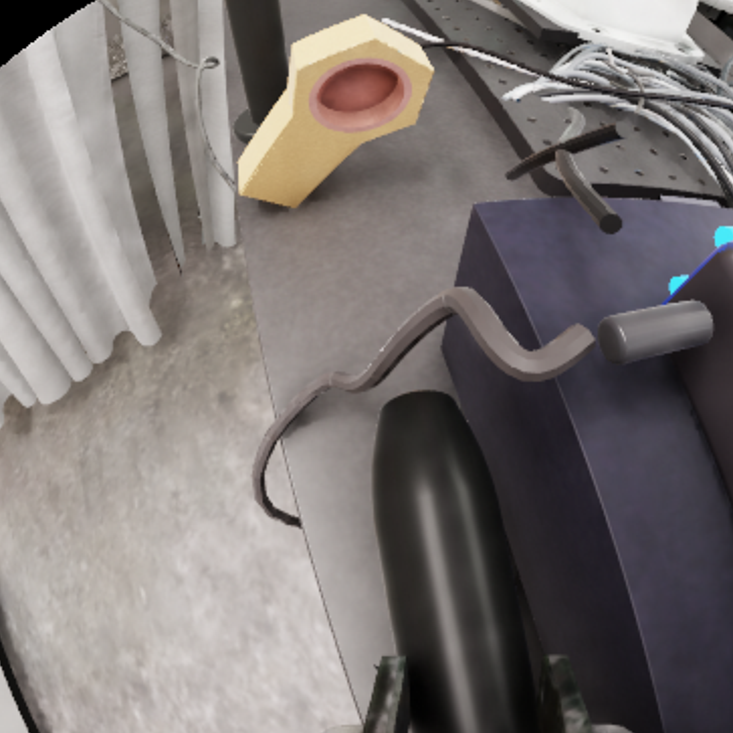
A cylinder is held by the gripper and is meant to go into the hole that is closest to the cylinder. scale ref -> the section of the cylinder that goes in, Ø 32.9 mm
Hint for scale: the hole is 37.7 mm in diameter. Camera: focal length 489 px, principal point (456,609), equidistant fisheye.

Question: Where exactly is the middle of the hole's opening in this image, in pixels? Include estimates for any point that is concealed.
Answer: (360,96)

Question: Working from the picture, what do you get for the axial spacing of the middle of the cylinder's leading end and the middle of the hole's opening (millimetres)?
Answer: 152.4

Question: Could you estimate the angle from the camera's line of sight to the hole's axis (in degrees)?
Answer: 33

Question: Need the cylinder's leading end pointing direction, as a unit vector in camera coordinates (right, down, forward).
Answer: [-0.18, -0.98, 0.05]

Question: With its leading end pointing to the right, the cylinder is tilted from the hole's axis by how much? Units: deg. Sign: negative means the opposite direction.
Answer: 3

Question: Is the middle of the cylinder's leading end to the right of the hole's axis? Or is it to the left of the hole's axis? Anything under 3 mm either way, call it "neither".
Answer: left

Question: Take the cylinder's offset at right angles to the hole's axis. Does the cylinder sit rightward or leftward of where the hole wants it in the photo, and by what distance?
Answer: Leftward, 10.6 mm

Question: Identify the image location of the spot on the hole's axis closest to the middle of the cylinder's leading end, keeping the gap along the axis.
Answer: (444,376)

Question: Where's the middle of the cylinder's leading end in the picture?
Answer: (416,405)

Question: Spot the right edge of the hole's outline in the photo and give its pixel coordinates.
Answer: (404,86)

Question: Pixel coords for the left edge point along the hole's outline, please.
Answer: (317,108)

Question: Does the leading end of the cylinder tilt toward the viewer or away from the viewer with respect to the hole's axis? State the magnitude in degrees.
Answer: 7° away

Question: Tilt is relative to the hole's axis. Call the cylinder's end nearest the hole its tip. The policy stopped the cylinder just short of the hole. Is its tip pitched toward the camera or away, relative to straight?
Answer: Its tip is pitched away from the camera.

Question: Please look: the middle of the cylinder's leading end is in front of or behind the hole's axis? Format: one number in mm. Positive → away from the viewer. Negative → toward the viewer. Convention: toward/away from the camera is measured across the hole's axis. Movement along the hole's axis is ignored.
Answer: 18.7

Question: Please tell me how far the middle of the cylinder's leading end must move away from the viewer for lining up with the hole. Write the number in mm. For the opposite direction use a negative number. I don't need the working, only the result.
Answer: -18.7

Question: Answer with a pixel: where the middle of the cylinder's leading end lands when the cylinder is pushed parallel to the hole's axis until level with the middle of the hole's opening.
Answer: (345,131)
